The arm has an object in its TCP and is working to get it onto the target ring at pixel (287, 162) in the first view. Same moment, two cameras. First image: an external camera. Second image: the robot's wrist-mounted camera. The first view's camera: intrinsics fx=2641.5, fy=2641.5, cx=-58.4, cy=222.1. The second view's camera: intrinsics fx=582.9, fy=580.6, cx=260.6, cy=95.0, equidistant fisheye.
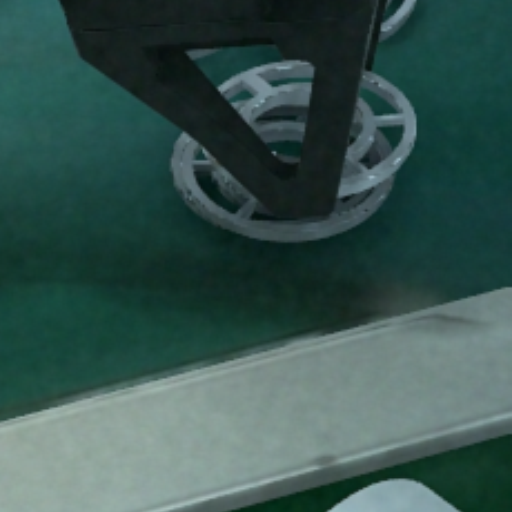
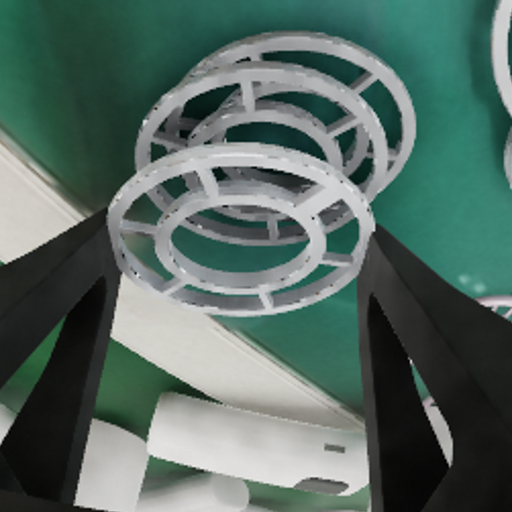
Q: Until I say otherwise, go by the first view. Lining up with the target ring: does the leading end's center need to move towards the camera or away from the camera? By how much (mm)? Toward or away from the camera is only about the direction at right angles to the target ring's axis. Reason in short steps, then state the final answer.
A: The first view: leading end at (306,136), target ring at (287,162)
The second view: leading end at (240,232), target ring at (261,171)
Let g be the gap along the axis, d the offset away from the first view's camera, and s the offset to the right in the first view
s ≈ 4.4 mm
In the first view it looks 6.3 mm out along the axis: 0.78 g + 0.63 d = 6.3
In the second view it looks -4.1 mm across the axis (right is positive): 0.99 d + 0.15 s = -4.1
Solving: g = 12.0 mm, d = -4.8 mm
So: away, 4.8 mm
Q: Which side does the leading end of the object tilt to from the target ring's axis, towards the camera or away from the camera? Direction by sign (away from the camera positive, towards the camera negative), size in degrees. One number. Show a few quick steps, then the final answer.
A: Leading end at (306,136)
10 mm back along its center line: (306,103)
If it were straight, that would be at (306,104)
The difference has a component of 0.6 px away from the camera
At about 2.55 px/mm, that's 0.6 / 2.55 = 0.2 mm
Its tail end leans asin(0.2 / 10) = 1° that way, so its leading end points towards the camera
So: -1
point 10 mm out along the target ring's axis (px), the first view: (287,131)
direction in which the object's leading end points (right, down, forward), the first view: [0.08, 0.78, 0.62]
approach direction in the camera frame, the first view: [0.08, 0.76, 0.64]
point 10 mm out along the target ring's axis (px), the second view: (261,209)
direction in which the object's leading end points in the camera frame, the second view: [-0.02, -0.63, 0.78]
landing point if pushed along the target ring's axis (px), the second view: (242,188)
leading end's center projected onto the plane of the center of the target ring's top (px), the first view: (305,175)
